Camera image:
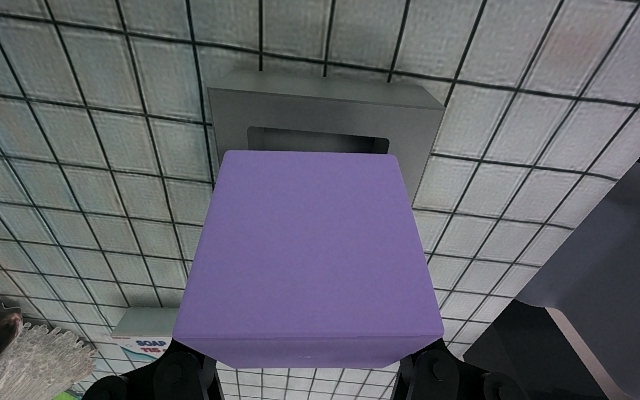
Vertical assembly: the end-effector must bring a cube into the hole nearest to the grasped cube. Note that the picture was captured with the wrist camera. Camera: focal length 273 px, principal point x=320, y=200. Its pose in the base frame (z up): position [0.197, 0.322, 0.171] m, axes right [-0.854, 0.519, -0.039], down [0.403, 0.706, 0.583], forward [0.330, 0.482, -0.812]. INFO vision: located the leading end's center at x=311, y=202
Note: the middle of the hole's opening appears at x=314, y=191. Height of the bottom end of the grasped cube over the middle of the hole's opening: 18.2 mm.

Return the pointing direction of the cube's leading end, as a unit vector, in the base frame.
[-0.11, -0.27, -0.96]
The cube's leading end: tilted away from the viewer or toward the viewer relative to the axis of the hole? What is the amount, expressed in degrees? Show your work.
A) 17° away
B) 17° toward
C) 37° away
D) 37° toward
If it were straight, the cube would be seen about 36° from end-on
It's seen about 53° from end-on
Its back end leans 53 - 36 = 17° away from the viewer, so its leading end points toward the viewer
Final answer: B
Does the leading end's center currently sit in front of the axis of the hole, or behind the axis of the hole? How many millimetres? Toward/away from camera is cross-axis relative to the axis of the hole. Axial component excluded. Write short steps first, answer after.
Leading end at x=311, y=202, hole at x=314, y=191
Gap along the axis ≈ 18.2 mm
Pushed straight in, it lands at x=313, y=182
Its miss has a component of 8.7 px toward the viewer
Scale that way ≈ 1.5 px/mm
Offset = 8.7 / 1.5 = 5.8 mm
Final answer: 5.8 mm in front
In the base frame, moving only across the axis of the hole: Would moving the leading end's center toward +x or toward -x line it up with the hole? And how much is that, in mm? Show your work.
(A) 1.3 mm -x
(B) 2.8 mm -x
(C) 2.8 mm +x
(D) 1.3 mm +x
Move to the right ≈ 0.9 mm, along [-0.80, 0.60, 0.00]
Move away from the viewer ≈ 5.8 mm, along [0.60, 0.80, 0.00]
x: 0.9 × -0.8 + 5.8 × 0.6 = 2.8 mm
Final answer: C
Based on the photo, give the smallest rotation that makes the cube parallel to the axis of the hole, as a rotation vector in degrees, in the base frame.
[16, -6, 0]
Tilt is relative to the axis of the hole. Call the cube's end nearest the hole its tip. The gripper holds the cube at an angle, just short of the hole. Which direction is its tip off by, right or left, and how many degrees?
Left, 4 degrees
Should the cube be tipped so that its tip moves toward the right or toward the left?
Its tip should move toward the right.
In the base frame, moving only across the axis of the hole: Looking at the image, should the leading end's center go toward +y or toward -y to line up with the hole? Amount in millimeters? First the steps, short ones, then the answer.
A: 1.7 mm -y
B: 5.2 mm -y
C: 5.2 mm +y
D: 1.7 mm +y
Move to the right ≈ 0.9 mm, along [-0.80, 0.60, 0.00]
Move away from the viewer ≈ 5.8 mm, along [0.60, 0.80, 0.00]
y: 0.9 × 0.6 + 5.8 × 0.8 = 5.2 mm
Final answer: C
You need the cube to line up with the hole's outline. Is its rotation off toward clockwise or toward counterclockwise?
It's off toward counterclockwise.
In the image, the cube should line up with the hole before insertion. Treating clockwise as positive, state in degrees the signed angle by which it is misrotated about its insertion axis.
-2°
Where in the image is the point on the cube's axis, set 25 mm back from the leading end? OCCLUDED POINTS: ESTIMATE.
x=311, y=247
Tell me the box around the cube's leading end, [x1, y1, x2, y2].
[223, 147, 399, 237]
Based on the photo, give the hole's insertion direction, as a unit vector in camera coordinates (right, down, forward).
[0.04, -0.58, 0.81]
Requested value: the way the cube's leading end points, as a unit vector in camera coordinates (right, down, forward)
[-0.01, -0.79, 0.61]
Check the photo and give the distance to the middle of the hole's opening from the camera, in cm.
15.4 cm
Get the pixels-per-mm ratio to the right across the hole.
1.8
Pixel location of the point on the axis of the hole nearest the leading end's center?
x=312, y=211
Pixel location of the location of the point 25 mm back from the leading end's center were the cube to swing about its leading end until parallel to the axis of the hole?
x=308, y=236
